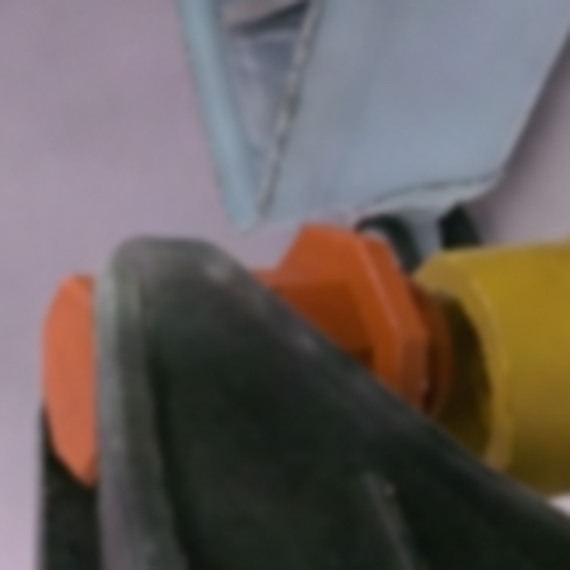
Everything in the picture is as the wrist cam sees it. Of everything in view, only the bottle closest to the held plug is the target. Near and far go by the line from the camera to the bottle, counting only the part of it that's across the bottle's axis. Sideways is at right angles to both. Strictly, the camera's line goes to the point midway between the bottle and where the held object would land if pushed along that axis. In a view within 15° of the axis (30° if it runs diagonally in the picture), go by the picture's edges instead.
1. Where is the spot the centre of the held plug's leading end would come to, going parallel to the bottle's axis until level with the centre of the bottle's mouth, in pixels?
[442, 347]

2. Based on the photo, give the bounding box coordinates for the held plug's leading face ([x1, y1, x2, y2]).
[363, 272, 456, 430]

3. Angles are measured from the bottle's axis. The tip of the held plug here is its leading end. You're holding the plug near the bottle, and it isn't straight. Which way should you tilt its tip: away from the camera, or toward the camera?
toward

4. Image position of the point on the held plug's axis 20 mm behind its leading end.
[267, 366]

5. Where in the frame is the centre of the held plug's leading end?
[407, 351]

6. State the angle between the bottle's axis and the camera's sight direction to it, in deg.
66.9

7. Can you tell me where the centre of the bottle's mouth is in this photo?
[448, 386]

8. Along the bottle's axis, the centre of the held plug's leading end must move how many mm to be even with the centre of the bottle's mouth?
5.0 mm

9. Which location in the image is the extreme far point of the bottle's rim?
[413, 389]
